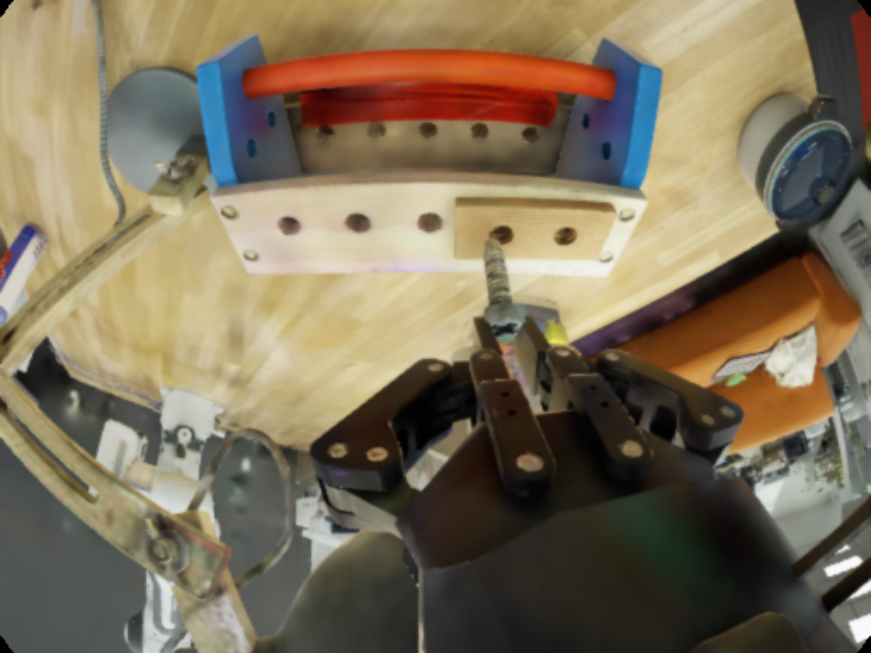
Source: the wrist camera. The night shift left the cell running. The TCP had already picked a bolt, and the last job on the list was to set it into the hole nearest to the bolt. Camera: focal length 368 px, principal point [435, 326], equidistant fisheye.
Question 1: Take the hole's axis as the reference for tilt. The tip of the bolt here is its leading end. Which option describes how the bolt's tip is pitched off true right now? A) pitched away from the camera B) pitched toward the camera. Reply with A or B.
B
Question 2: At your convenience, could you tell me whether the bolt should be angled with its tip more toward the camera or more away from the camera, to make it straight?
Away
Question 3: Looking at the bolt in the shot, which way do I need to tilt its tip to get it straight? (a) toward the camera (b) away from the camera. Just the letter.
b
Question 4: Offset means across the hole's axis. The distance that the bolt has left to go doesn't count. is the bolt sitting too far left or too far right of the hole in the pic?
too far left
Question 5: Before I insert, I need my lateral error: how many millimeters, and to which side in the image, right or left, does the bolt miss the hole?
6 mm, left
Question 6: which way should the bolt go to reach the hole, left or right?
right
